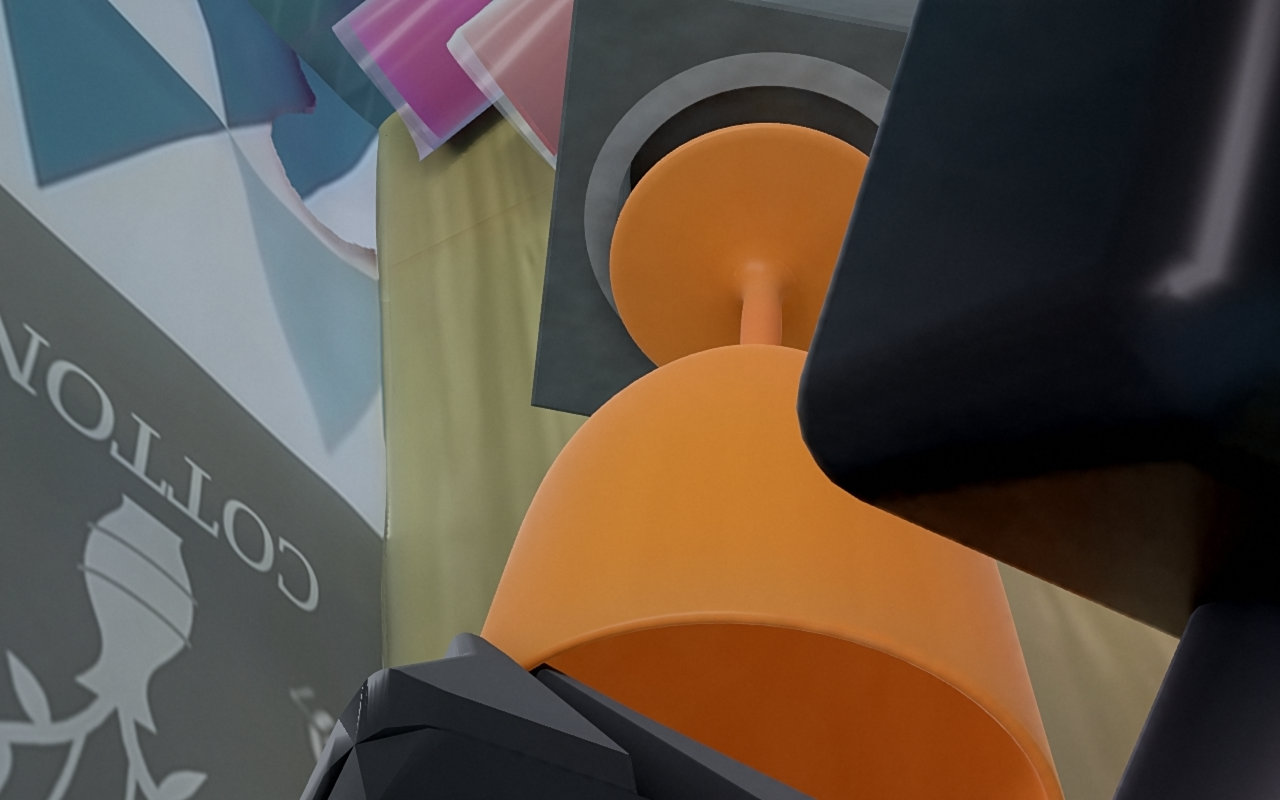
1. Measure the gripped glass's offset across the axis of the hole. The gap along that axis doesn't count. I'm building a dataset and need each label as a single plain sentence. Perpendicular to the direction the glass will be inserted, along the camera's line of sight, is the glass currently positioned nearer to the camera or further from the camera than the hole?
It is positioned further from the camera.

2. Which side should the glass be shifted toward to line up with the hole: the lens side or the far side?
the lens side

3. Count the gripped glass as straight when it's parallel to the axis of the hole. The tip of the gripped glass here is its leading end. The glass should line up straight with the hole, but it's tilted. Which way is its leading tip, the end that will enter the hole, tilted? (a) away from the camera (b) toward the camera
a

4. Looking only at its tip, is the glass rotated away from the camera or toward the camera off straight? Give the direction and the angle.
Away from the camera, 2.5°

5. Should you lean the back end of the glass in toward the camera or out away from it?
away
